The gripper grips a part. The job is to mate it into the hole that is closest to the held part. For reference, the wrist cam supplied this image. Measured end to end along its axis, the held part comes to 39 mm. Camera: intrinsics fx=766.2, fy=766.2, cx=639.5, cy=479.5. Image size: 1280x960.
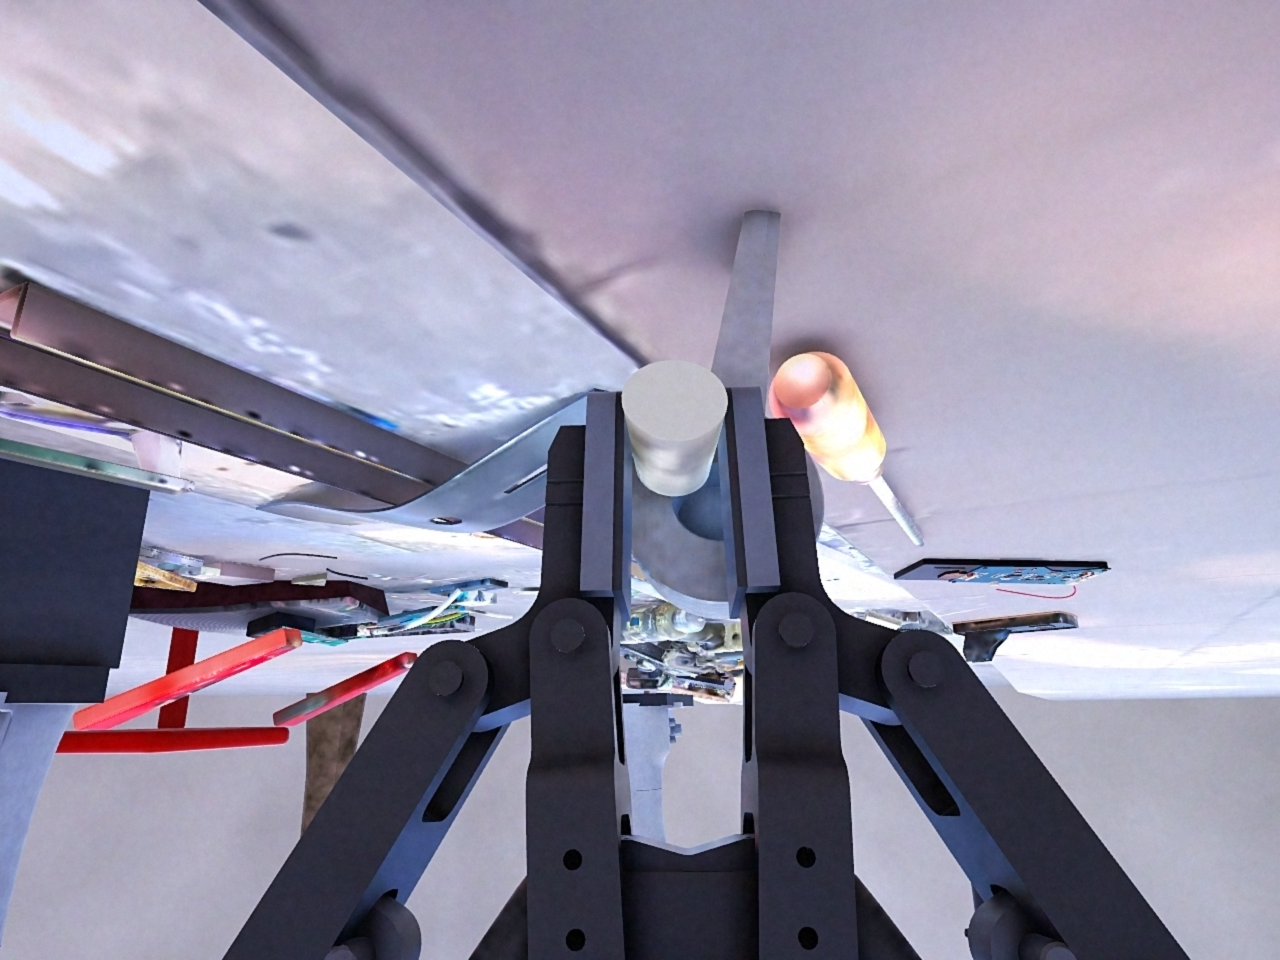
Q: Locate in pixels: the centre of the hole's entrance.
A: (720, 500)

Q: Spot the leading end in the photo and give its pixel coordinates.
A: (672, 467)

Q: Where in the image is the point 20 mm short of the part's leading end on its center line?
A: (673, 437)

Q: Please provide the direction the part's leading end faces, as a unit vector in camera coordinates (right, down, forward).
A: [0.03, 0.28, 0.96]

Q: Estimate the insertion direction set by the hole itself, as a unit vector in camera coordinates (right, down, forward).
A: [0.10, 0.29, 0.95]

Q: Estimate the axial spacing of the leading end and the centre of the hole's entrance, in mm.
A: 3

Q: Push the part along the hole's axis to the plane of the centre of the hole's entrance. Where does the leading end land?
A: (673, 471)

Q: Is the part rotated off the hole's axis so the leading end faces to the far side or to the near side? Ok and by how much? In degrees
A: 1° to the far side

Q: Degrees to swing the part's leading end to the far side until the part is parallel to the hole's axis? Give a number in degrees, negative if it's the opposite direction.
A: -1

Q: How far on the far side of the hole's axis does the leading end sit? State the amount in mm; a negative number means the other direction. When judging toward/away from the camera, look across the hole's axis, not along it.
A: 8

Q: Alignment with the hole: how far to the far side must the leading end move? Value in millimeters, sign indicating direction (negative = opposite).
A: -8

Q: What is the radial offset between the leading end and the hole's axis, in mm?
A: 12
